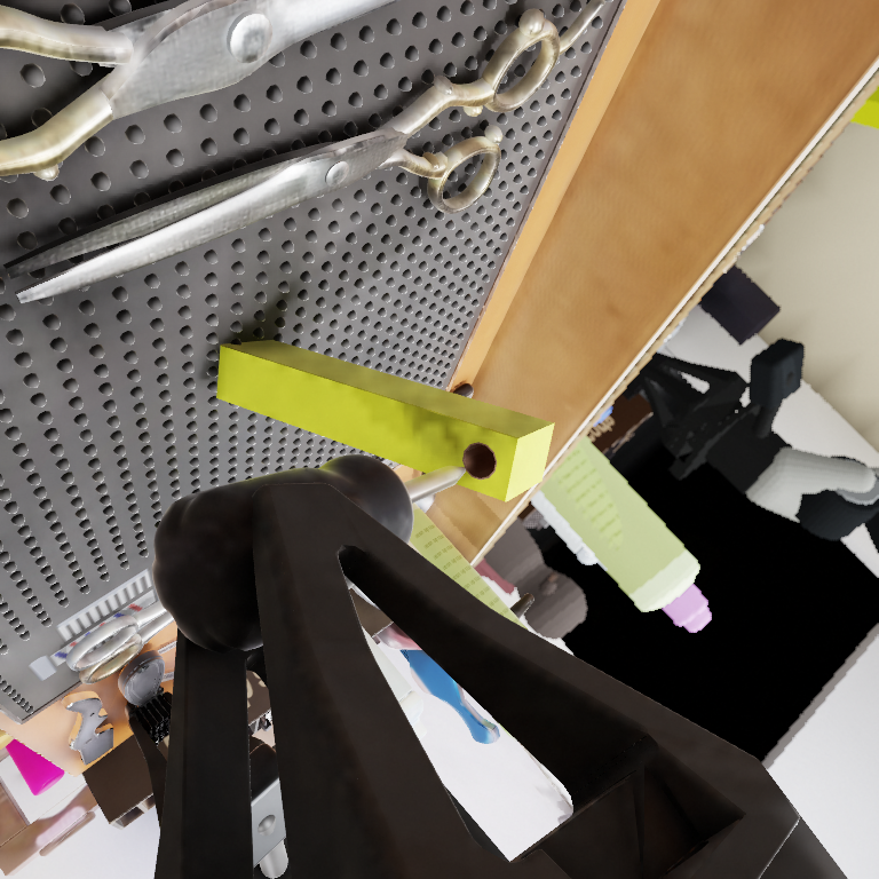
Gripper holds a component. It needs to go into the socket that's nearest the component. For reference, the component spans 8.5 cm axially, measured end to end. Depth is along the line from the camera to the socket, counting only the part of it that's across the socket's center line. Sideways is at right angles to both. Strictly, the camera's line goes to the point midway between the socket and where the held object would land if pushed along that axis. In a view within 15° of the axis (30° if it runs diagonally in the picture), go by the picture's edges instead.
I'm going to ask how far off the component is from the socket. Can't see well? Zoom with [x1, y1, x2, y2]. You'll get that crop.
[380, 420, 530, 570]
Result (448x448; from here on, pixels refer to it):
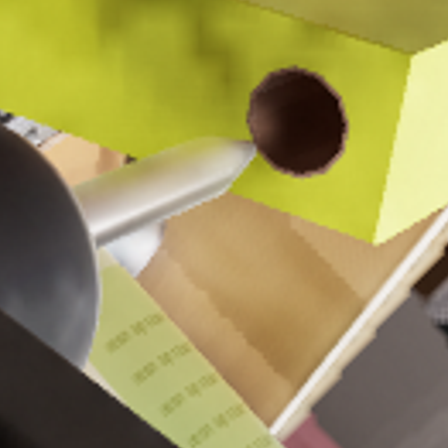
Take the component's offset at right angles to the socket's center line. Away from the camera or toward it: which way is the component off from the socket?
away
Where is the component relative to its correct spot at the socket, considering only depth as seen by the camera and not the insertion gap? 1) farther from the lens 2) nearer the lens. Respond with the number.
1
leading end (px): [249, 148]
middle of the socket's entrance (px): [297, 122]
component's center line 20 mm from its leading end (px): [122, 201]
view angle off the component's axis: 30°
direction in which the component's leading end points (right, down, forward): [0.49, -0.16, 0.86]
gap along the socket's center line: 0.0017 m
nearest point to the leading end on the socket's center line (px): [287, 127]
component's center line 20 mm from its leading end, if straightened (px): [121, 206]
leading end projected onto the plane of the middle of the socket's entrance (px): [259, 144]
